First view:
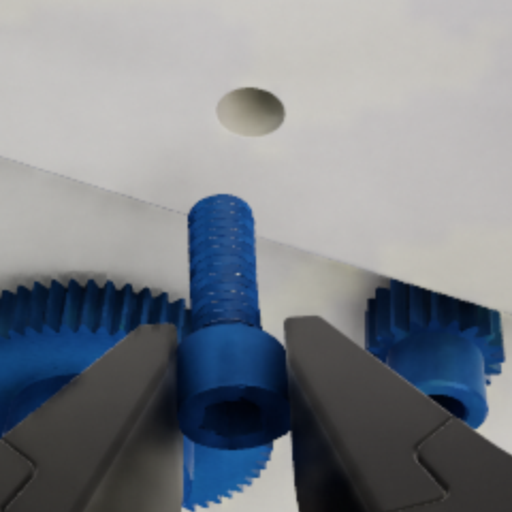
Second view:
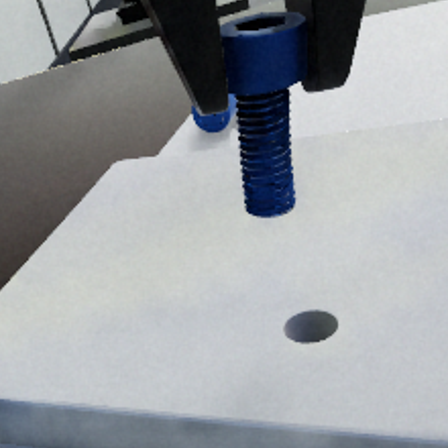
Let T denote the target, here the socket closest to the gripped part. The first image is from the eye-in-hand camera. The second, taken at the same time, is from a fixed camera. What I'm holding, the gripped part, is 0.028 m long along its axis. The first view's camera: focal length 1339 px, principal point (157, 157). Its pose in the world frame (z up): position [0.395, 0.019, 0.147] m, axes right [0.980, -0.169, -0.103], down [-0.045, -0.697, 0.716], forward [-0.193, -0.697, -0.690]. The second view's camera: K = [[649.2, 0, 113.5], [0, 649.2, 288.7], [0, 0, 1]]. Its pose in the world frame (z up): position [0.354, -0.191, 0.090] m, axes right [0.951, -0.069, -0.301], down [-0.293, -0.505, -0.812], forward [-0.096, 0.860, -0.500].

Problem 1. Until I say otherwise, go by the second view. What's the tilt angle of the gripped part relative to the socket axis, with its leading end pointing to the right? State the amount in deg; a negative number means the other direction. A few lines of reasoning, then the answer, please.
Leading end at (270, 208)
20 mm back along its center line: (262, 82)
If it were straight, that would be at (245, 85)
The difference has a component of 17.5 px to the right
At about 7.29 px/mm, that's 17.5 / 7.29 = 2.4 mm
Its back end leans asin(2.4 / 20) = 7° that way, so its leading end points to the left
Final answer: -7
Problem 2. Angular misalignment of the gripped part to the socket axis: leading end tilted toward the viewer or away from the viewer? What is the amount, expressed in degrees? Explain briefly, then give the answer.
Leading end at (270, 208)
20 mm back along its center line: (262, 82)
If it were straight, that would be at (245, 85)
The difference has a component of 0.2 px toward the viewer
At about 2.09 px/mm, that's 0.2 / 2.09 = 0.1 mm
Its back end leans asin(0.1 / 20) = 0° that way
Final answer: 0°
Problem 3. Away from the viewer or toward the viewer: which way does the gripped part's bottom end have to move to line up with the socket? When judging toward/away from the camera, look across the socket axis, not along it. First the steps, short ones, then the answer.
The second view: leading end at (270, 208), socket at (310, 325)
The first view: leading end at (220, 216), socket at (250, 113)
Let g be the gap along the axis, d the offset away from the second view's camera, and s the offset to the right in the second view
s ≈ -2.6 mm
In the second view it looks 19.3 mm out along the axis: 0.79 g + 0.61 d + 0.01 s = 19.3
In the first view it looks 12.4 mm out along the axis: 0.69 g - 0.72 d + 0.01 s = 12.4
Solving: g = 21.7 mm, d = 3.6 mm
Final answer: Toward
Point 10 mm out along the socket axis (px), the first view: (245, 168)
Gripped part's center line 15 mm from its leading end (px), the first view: (227, 319)
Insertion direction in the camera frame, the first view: [0.10, -0.72, 0.69]
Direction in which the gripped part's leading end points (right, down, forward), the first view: [-0.02, -0.72, 0.69]
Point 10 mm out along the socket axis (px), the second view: (301, 277)
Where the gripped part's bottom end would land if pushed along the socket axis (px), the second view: (292, 316)
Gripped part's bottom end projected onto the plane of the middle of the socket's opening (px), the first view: (232, 91)
